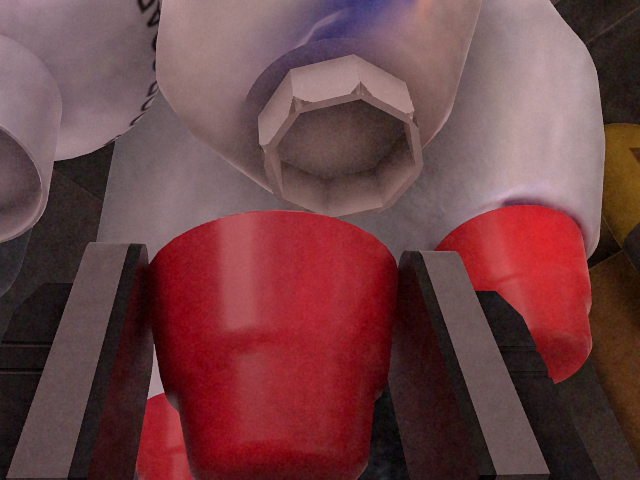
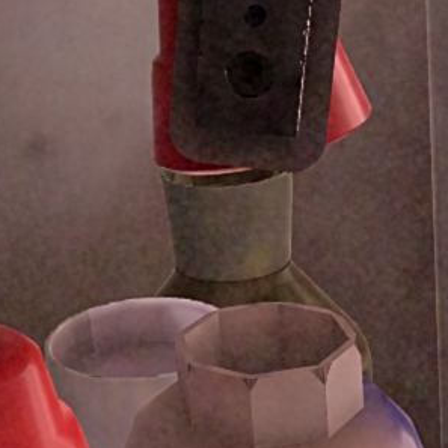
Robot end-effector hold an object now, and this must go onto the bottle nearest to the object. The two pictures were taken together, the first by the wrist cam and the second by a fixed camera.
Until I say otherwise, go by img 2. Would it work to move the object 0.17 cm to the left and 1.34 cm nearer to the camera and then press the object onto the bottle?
No. Tilt the object's tail end 10 degrees to the right, pivoting on its leading end. Then make that move, and push it straight on.
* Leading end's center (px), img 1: (273, 283)
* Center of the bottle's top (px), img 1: (344, 163)
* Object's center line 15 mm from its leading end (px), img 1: (276, 382)
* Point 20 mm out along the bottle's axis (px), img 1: (360, 245)
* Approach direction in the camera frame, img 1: [-0.09, -0.70, 0.71]
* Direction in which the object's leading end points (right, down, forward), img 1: [-0.07, -0.81, 0.59]
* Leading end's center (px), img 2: (262, 137)
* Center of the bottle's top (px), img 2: (265, 337)
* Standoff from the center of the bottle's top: 2.81 cm
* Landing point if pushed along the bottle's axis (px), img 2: (273, 301)
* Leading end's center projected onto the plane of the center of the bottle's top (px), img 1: (265, 159)

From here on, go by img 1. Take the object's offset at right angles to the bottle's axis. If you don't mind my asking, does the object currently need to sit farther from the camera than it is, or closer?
farther
